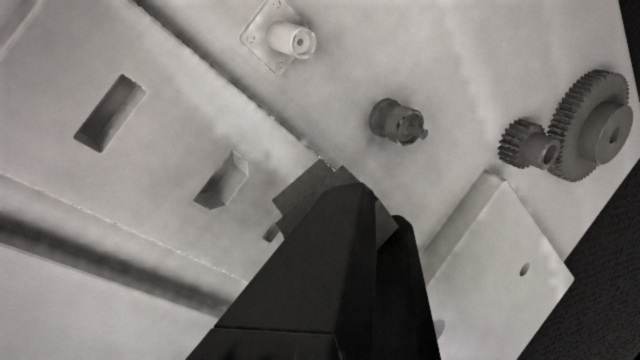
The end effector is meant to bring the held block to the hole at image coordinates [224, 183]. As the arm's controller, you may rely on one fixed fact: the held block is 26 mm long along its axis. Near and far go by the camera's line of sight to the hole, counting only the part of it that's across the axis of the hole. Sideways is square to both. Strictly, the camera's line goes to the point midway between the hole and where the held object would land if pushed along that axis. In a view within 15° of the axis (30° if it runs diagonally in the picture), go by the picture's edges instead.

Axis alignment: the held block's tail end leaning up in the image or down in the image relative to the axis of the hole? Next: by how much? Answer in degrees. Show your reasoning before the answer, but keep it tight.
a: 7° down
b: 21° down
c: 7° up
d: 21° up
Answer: Leading end at (304, 188)
10 mm back along its center line: (321, 208)
If it were straight, that would be at (325, 204)
The difference has a component of 5.5 px down in the image
At about 4.13 px/mm, that's 5.5 / 4.13 = 1.3 mm
Its tail end leans asin(1.3 / 10) = 7° that way, so its leading end points up in the image
Answer: a

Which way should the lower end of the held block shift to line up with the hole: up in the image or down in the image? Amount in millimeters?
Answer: down, 13.7 mm

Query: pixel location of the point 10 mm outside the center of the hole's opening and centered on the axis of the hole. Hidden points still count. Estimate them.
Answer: (238, 196)

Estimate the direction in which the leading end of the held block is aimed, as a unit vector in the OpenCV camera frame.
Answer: [-0.43, -0.47, 0.77]

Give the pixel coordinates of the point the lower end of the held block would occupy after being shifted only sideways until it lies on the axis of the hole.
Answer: (266, 225)

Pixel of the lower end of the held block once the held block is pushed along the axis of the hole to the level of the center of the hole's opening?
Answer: (257, 152)
